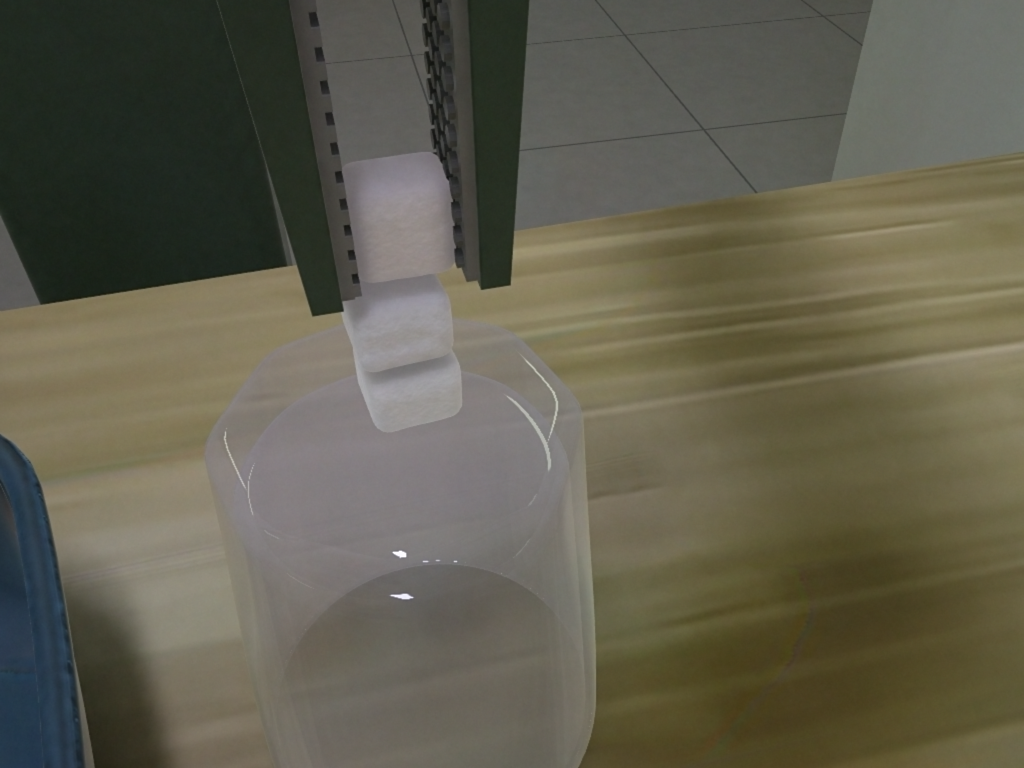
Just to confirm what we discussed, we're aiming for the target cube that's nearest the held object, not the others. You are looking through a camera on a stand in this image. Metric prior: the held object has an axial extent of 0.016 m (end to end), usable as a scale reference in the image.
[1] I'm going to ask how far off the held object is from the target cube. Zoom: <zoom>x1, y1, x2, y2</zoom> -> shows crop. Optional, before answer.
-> <zoom>320, 130, 540, 350</zoom>
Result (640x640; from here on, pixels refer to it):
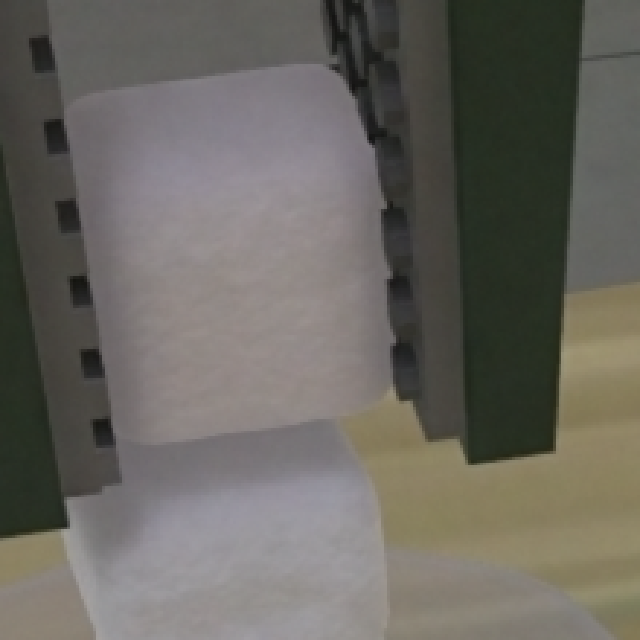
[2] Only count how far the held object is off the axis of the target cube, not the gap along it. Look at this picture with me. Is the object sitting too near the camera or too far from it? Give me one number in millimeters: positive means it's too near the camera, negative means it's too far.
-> -0.8 mm
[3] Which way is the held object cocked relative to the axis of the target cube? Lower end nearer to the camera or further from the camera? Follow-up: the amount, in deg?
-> Further, 1 degree
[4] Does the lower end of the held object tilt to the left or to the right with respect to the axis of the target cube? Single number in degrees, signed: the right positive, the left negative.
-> 0
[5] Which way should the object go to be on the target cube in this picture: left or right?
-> left
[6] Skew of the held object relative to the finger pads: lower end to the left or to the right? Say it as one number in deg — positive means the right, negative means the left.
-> 0
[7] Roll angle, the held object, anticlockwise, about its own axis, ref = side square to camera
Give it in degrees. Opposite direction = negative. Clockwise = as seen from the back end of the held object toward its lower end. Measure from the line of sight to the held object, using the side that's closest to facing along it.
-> 6
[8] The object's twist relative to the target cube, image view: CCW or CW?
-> CW
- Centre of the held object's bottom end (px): x=241, y=383
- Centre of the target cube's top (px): x=206, y=436
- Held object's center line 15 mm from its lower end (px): x=213, y=140
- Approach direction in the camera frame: [0.01, 0.75, 0.67]
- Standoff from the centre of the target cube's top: 2.7 mm
